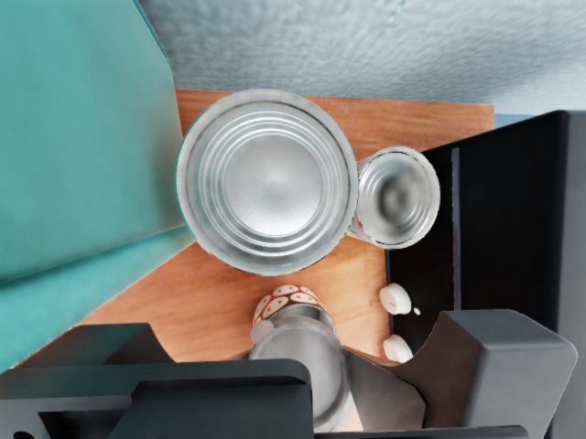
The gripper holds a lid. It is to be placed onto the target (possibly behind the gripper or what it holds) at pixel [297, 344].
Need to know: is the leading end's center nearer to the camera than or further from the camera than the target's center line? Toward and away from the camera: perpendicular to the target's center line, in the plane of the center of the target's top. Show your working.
Leading end at (297, 366), target at (297, 344)
Gap along the axis ≈ 11.0 mm
Pushed straight on, it lands at (293, 353)
Its miss has a component of 7.2 px further from the camera
Scale that way ≈ 1.21 px/mm
Offset = 7.2 / 1.21 = 6.0 mm
=> further
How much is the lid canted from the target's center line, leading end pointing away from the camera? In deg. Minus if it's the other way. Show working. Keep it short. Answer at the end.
Leading end at (297, 366)
10 mm back along its center line: (297, 378)
If it were straight, that would be at (301, 381)
The difference has a component of 3.3 px nearer to the camera
At about 1.39 px/mm, that's 3.3 / 1.39 = 2.4 mm
Its back end leans asin(2.4 / 10) = 14° that way, so its leading end points further from the camera
=> 14
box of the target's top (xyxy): [253, 303, 336, 384]
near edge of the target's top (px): (285, 306)
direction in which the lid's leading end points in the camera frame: [0.01, 0.09, 1.00]
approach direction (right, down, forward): [-0.23, -0.08, 0.97]
